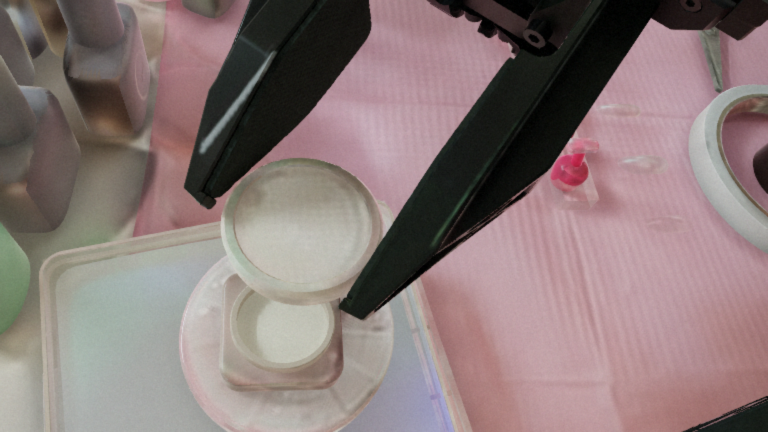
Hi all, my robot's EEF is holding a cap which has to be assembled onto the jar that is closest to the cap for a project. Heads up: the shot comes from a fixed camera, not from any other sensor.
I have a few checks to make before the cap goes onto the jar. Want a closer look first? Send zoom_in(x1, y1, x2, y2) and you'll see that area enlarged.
zoom_in(170, 82, 520, 432)
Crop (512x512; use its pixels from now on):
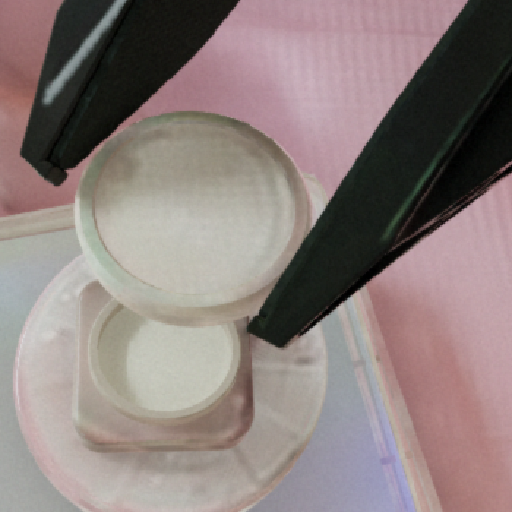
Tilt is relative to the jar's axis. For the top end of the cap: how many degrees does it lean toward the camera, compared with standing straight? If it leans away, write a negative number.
+4°
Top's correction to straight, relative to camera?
4° away from the camera.
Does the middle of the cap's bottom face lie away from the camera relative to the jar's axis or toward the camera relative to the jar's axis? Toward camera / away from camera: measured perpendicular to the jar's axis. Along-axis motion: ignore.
away
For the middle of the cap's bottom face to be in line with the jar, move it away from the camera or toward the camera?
toward
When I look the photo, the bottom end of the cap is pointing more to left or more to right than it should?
right
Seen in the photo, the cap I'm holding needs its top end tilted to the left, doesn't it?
No
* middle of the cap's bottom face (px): [195, 223]
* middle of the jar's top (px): [165, 347]
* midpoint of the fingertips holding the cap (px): [144, 257]
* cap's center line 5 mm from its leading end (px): [194, 208]
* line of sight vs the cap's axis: 24°
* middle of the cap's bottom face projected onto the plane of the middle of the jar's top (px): [184, 319]
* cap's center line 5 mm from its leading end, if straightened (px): [197, 205]
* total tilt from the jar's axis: 5°
